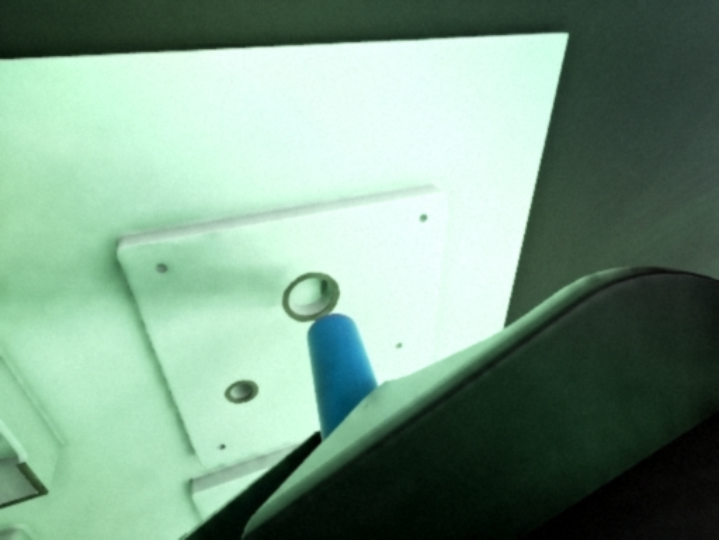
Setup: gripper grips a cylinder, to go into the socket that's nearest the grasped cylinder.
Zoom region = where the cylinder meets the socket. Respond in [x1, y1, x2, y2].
[220, 180, 480, 440]
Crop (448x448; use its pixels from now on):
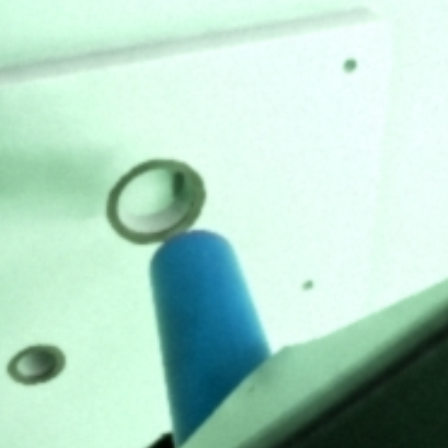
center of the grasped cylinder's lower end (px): (193, 266)
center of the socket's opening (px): (156, 202)
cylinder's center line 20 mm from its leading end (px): (212, 339)
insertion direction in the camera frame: [-0.35, -0.50, 0.79]
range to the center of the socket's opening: 15.1 cm
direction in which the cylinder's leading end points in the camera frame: [-0.20, -0.42, 0.89]
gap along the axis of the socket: 28 mm
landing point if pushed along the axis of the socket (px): (153, 183)
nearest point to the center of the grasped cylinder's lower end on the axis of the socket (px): (196, 287)

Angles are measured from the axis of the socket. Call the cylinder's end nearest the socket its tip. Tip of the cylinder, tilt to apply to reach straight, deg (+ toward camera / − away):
9°

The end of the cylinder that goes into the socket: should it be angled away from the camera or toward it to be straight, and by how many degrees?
Toward the camera, 9°

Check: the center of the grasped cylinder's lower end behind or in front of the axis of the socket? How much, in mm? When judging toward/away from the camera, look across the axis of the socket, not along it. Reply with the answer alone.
5 mm in front

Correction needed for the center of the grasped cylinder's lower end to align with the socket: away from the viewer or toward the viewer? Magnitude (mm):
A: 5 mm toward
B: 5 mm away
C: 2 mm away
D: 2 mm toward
B

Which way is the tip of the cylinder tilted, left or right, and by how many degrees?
Right, 6 degrees

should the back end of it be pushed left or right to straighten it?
right
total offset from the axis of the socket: 5 mm
